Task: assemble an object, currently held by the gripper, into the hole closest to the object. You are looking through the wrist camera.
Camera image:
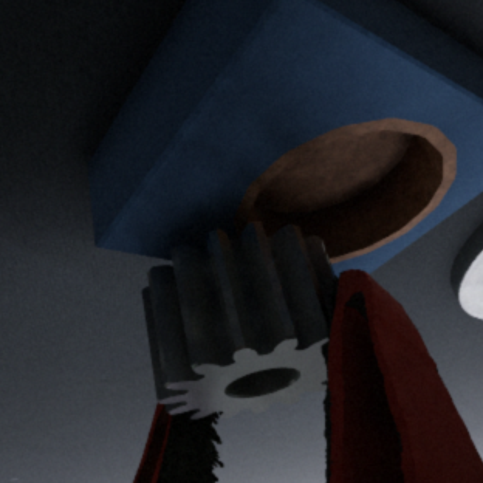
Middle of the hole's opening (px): (344, 205)
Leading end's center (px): (235, 277)
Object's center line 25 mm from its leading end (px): (262, 382)
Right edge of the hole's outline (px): (444, 172)
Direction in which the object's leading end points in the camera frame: [-0.21, -0.82, 0.53]
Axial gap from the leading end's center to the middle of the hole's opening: 5 mm
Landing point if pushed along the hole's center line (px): (231, 259)

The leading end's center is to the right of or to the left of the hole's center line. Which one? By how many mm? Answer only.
Left, 28 mm

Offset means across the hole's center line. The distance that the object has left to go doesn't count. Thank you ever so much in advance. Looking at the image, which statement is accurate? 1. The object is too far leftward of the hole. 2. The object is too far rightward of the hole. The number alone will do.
1

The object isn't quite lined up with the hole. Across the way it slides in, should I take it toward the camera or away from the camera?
toward

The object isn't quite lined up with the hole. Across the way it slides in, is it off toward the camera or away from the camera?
away
